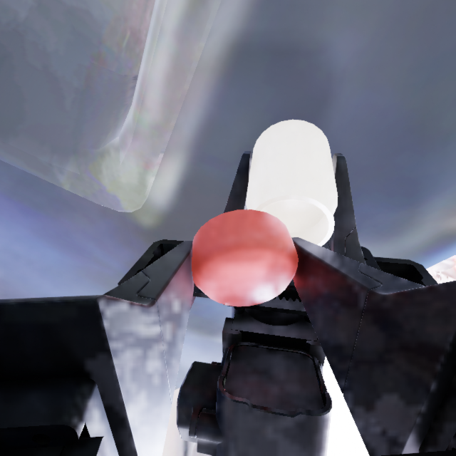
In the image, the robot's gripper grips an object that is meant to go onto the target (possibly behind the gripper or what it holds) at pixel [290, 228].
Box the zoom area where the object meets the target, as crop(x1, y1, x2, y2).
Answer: crop(120, 110, 380, 370)
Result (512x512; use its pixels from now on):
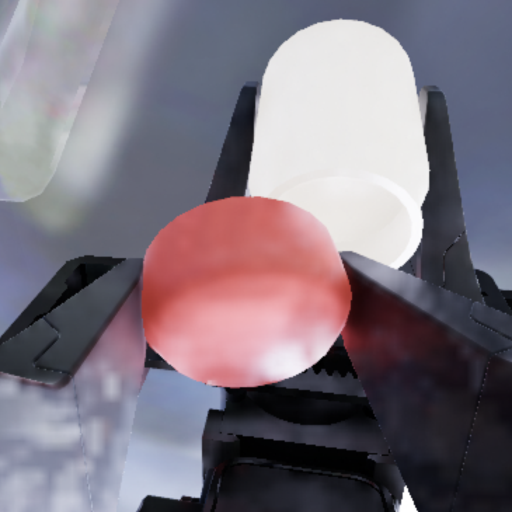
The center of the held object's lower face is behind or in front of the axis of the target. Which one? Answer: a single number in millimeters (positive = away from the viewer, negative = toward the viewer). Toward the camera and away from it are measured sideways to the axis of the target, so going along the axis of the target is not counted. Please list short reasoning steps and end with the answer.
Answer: Leading end at (239, 273), target at (335, 233)
Gap along the axis ≈ 6.9 mm
Pushed straight on, it lands at (243, 250)
Its miss has a component of 25.2 px away from the viewer
Scale that way ≈ 3.22 px/mm
Offset = 25.2 / 3.22 = 7.8 mm
Answer: +7.8
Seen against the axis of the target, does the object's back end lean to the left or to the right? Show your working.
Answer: Leading end at (239, 273)
10 mm back along its center line: (245, 309)
If it were straight, that would be at (233, 311)
The difference has a component of 11.6 px to the right
At about 4.97 px/mm, that's 11.6 / 4.97 = 2.3 mm
Its back end leans asin(2.3 / 10) = 13° that way, so its leading end points to the left
Answer: right
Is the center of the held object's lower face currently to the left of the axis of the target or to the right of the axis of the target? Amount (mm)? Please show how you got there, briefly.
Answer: Leading end at (239, 273), target at (335, 233)
Gap along the axis ≈ 6.9 mm
Pushed straight on, it lands at (243, 250)
Its miss has a component of 89.6 px to the left
Scale that way ≈ 4.68 px/mm
Offset = 89.6 / 4.68 = 19.1 mm
Answer: 19.1 mm left
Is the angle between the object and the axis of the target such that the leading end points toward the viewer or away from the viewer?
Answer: away
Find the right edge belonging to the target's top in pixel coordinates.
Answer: (421, 240)
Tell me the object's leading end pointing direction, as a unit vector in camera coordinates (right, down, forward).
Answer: [-0.07, -0.66, 0.75]
